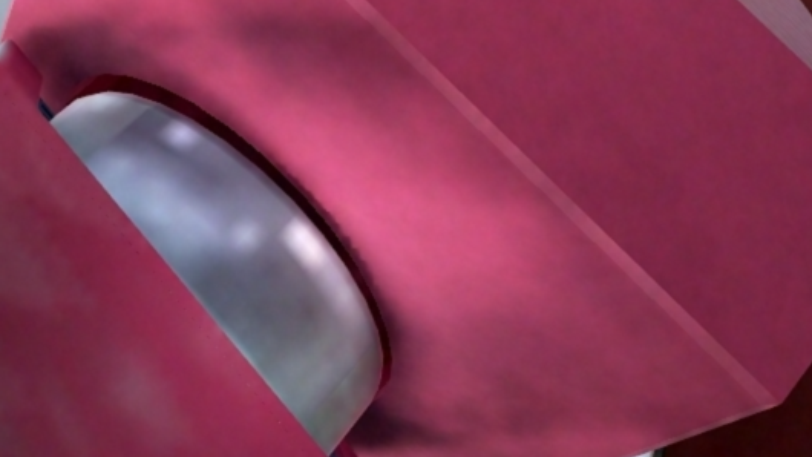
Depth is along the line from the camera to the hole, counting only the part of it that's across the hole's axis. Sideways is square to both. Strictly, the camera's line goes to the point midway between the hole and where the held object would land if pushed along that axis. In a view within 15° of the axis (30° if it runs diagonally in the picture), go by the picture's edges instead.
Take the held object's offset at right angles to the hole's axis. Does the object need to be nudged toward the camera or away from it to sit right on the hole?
Away from it

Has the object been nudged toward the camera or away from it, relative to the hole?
Toward it

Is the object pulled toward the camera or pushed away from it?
pulled
